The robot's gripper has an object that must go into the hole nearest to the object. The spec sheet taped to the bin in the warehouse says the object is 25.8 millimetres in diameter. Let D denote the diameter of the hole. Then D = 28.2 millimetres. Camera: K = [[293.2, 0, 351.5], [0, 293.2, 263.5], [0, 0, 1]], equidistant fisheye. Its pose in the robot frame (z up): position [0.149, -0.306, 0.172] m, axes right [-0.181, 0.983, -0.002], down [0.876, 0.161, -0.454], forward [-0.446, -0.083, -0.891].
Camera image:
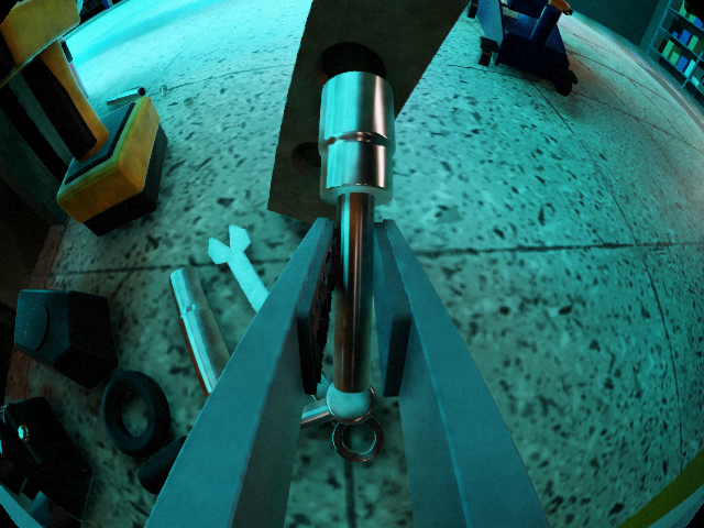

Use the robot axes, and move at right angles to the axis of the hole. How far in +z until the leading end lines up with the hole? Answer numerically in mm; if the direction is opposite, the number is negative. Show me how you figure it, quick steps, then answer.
Move right ≈ -5.3 mm, along [0.00, 0.95, -0.32]
Move away from the camera ≈ -1.5 mm, along [0.00, -0.32, -0.95]
z: -5.3 × -0.32 + -1.5 × -0.95 = 3.1 mm
=> 3.1
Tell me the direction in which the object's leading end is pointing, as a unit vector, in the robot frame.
[-0.92, -0.15, 0.37]
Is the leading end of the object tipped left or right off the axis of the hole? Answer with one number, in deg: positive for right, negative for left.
-15
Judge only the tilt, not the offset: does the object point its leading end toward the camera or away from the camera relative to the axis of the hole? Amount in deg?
toward, 18 deg
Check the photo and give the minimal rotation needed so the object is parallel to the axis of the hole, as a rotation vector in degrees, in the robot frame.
[0, -22, -9]
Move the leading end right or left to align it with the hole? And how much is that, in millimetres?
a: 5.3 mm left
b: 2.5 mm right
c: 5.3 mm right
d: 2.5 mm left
a
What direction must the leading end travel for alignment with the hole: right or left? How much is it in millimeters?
left, 5.3 mm
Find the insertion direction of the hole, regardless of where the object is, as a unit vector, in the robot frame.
[-1.00, 0.00, 0.00]
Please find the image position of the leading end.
(357, 93)
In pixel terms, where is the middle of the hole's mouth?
(350, 74)
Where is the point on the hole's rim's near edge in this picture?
(362, 44)
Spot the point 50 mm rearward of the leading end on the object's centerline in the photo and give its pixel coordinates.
(356, 222)
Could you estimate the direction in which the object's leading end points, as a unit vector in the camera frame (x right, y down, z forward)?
[0.01, -1.00, 0.09]
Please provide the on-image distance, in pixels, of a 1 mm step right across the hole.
2.6
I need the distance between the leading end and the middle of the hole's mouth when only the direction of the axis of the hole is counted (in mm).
9.8 mm
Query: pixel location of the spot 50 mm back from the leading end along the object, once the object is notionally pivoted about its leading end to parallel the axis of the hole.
(324, 189)
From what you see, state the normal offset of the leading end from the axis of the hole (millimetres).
5.6 mm
